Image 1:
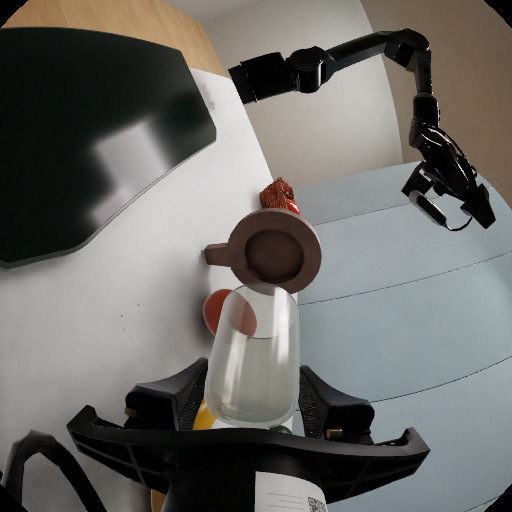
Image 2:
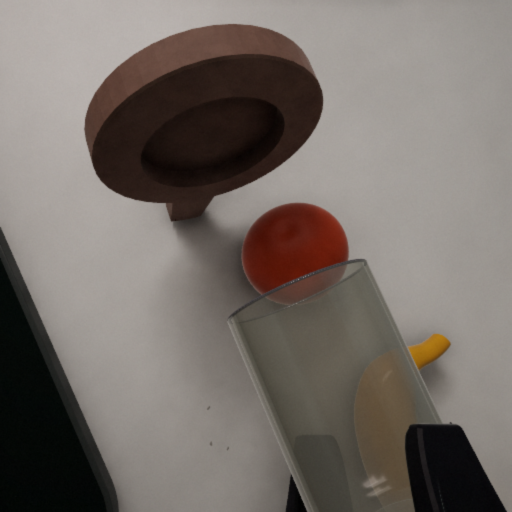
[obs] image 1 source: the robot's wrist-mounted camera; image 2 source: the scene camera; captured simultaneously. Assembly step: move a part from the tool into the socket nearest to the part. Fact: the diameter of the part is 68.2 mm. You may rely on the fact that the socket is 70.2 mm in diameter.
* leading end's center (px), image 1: (260, 313)
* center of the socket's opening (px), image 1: (272, 258)
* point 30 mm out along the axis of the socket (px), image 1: (269, 272)
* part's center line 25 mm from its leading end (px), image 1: (258, 333)
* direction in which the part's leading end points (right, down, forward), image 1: [0.08, -0.47, 0.88]
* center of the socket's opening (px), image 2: (215, 149)
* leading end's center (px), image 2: (296, 292)
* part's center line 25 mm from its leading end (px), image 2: (319, 344)
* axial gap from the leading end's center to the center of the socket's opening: 76.1 mm
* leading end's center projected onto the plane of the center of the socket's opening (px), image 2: (242, 149)
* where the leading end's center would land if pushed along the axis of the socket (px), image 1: (271, 269)

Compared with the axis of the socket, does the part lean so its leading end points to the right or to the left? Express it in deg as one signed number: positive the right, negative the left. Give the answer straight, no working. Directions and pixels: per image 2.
-3.1

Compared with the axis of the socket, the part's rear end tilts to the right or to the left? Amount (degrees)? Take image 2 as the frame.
3.1 degrees right

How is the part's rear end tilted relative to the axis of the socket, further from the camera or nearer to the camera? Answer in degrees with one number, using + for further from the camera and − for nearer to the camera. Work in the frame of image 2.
-5.5

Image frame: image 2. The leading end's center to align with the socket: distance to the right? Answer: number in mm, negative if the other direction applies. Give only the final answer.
-12.5

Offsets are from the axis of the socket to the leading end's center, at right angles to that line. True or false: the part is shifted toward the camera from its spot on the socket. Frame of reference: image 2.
False

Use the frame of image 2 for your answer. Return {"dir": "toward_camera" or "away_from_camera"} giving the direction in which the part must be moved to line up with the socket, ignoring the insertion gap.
{"dir": "toward_camera"}
